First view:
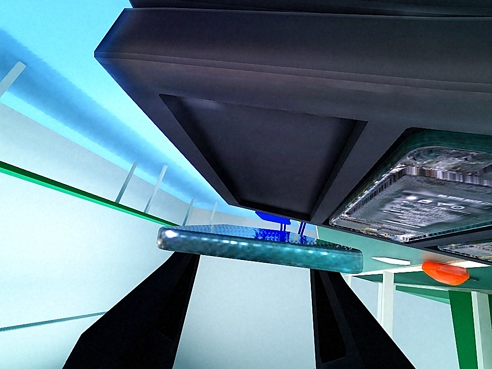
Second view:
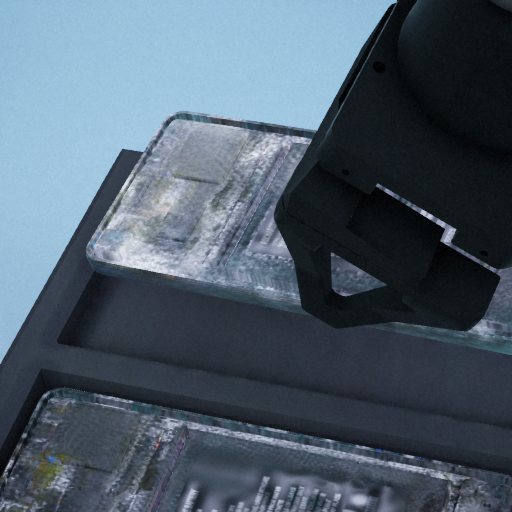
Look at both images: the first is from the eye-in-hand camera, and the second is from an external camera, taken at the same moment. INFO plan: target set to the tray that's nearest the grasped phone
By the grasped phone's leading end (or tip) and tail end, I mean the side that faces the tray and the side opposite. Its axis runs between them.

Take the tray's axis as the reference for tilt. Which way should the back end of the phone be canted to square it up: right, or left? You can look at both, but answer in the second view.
It should be canted right.

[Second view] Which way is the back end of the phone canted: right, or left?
It's canted left.

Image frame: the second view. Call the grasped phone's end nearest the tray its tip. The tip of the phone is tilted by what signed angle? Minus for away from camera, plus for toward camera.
-4°

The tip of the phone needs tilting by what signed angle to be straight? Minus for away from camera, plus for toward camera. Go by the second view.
+4°

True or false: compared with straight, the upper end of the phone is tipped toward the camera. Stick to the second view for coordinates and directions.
True

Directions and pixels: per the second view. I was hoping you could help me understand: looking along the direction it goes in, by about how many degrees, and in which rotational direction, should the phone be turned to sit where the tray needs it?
9° counterclockwise

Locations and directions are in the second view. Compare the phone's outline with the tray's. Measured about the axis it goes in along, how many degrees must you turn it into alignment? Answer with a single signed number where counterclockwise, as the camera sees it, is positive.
+9 degrees
